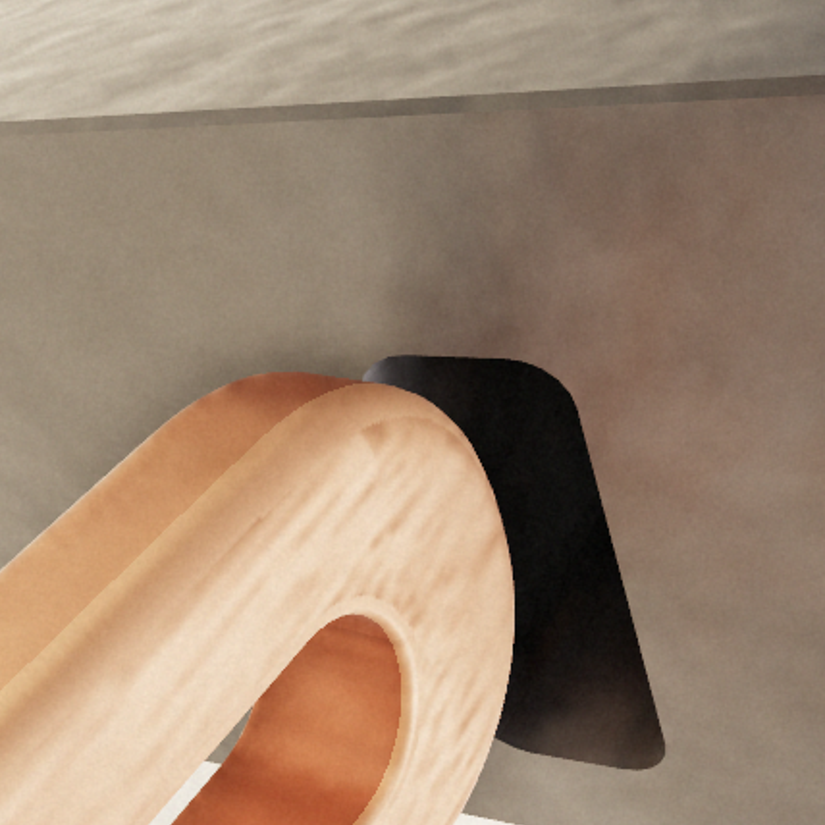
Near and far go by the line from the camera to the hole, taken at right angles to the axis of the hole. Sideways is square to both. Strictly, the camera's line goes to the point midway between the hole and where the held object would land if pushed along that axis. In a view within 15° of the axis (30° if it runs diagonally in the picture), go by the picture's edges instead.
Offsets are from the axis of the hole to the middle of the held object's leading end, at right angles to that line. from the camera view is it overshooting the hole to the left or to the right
to the left
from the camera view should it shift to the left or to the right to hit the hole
to the right
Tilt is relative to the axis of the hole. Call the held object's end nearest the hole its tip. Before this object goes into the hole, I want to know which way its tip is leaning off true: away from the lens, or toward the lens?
Toward the lens
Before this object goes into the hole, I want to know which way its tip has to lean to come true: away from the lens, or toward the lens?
Away from the lens
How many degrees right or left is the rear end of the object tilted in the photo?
4.1° left.
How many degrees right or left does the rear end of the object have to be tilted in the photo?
4.1° right.
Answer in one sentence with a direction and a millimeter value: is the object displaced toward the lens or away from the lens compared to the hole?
It is displaced 4.6 mm toward the lens.
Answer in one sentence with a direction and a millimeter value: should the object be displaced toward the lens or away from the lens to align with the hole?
It should be displaced 4.6 mm away from the lens.
